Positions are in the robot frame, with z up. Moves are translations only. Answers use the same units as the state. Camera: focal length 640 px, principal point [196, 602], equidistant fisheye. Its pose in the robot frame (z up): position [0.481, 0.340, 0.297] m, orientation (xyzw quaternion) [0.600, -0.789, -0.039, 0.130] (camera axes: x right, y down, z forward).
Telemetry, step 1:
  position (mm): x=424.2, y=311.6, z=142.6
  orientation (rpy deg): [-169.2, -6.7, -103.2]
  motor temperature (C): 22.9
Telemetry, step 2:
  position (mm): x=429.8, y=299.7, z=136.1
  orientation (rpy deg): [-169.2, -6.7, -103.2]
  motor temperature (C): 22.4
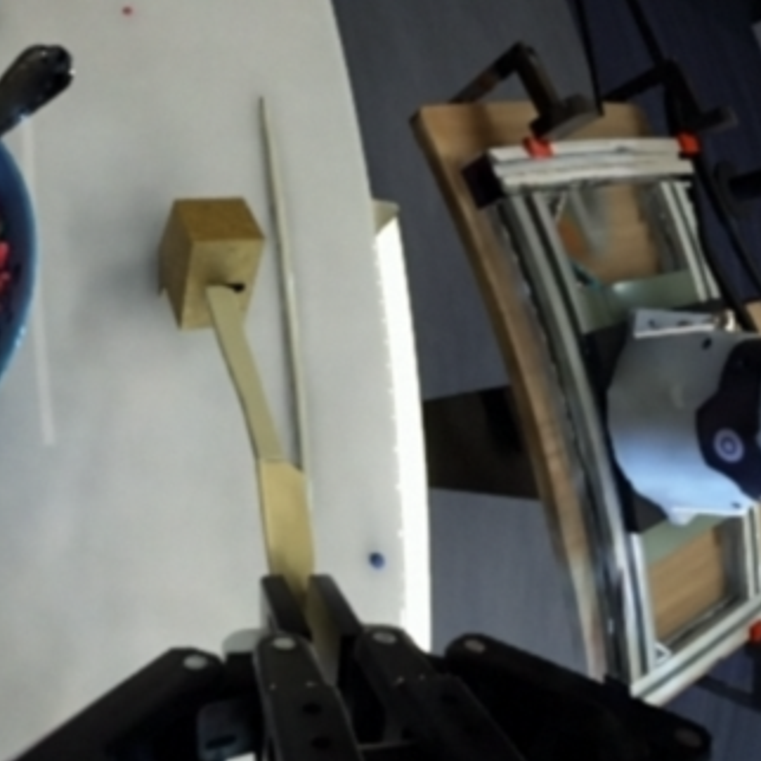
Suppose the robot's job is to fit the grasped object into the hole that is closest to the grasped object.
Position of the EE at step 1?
x=424.2, y=311.6, z=142.6

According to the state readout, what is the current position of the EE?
x=429.8, y=299.7, z=136.1
